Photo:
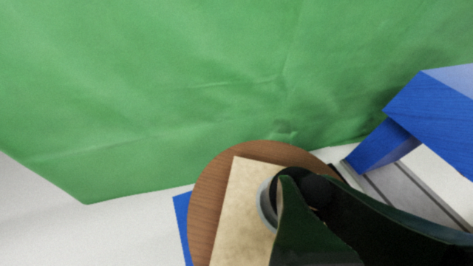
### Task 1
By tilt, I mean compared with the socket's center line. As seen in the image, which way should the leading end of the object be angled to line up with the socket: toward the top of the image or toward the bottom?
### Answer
bottom
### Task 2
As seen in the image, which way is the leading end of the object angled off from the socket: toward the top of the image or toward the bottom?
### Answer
top
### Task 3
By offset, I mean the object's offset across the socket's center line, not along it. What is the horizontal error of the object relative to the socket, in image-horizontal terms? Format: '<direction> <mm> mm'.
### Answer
right 2.7 mm
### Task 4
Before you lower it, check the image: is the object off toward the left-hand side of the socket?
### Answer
No
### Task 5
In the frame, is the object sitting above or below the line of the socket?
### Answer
Above
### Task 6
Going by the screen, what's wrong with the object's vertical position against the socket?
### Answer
It's high
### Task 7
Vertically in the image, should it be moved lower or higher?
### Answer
Lower
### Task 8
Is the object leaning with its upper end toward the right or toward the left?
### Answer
Its upper end is leaning toward the left.
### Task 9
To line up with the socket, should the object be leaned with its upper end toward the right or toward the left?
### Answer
Its upper end should be leaned toward the right.
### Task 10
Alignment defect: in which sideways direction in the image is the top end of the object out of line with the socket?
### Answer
Left
